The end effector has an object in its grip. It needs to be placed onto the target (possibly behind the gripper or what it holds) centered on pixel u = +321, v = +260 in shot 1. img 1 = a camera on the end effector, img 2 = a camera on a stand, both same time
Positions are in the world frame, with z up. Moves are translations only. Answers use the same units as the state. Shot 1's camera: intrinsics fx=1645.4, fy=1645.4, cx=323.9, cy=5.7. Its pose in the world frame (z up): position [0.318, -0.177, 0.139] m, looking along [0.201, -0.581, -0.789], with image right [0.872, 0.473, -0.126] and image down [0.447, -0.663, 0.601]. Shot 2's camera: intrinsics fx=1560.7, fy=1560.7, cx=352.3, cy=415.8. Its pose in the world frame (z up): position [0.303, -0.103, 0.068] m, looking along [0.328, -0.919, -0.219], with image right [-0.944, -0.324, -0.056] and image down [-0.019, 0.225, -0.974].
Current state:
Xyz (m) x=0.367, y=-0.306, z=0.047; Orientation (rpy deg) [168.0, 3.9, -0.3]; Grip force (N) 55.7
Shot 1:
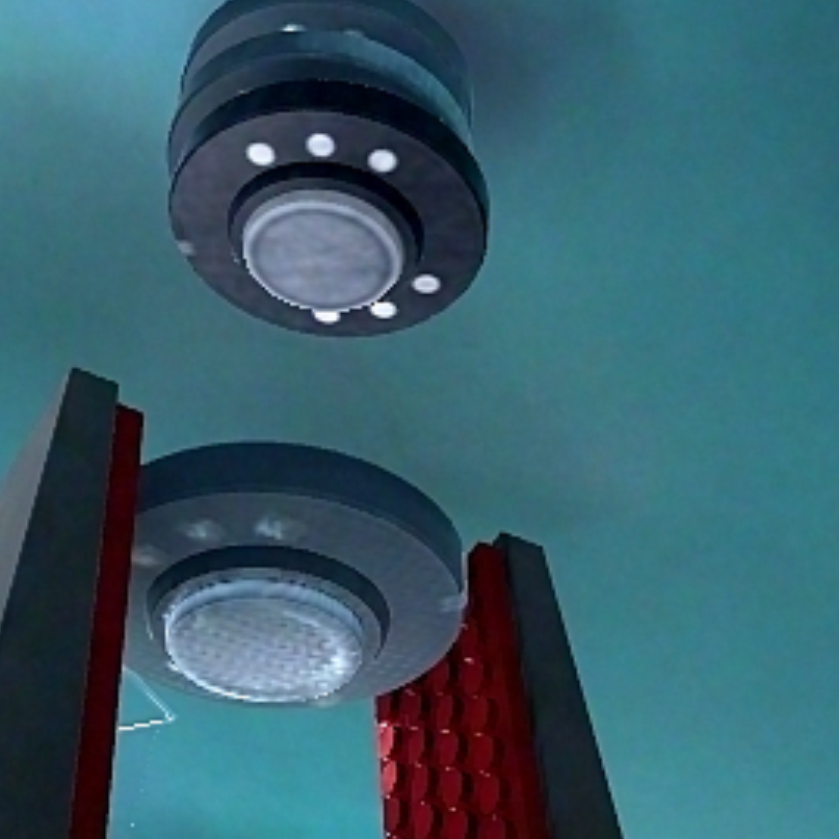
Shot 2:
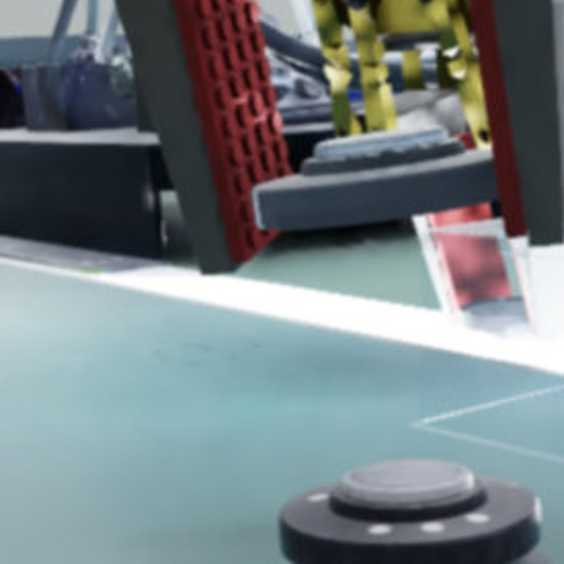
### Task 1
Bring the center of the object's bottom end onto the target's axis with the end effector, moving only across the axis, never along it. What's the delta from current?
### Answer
x=-0.001, y=0.002, z=0.000
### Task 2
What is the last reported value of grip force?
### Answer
55.7 N
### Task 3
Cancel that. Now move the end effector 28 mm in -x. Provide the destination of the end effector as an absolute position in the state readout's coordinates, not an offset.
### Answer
x=0.339, y=-0.306, z=0.047
